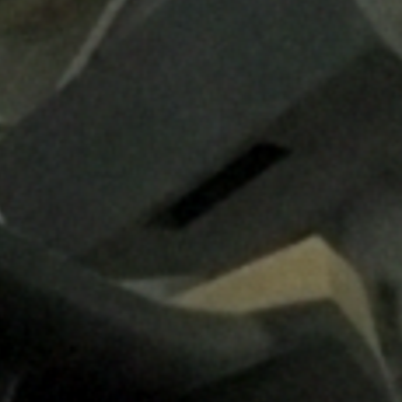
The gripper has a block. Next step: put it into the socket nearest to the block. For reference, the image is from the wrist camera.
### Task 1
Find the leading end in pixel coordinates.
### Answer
(262, 287)
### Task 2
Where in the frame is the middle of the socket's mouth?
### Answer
(218, 188)
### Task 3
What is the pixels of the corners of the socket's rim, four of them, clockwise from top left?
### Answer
(138, 228), (261, 140), (294, 150), (181, 229)
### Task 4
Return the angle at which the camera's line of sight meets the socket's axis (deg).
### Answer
74
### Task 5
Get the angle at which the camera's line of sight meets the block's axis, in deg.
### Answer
61
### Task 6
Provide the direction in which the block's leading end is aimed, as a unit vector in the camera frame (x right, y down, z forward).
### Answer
[-0.13, -0.79, 0.60]
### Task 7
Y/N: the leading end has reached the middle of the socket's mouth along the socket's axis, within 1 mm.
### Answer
No
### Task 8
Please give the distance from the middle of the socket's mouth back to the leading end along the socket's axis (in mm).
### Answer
20
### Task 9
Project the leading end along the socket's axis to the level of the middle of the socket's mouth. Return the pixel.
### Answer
(195, 168)
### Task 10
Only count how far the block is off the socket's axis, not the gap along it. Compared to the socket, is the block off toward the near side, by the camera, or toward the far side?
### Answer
Toward the near side, 16 mm.
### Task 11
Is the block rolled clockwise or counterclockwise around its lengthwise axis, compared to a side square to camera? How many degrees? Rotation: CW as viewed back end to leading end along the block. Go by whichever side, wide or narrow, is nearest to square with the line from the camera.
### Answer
24° counterclockwise
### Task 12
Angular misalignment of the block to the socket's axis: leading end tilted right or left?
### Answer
Right
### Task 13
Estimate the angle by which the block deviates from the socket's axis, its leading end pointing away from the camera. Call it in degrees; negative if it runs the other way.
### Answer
23
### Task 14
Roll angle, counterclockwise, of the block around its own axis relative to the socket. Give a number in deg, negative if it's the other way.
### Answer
-3
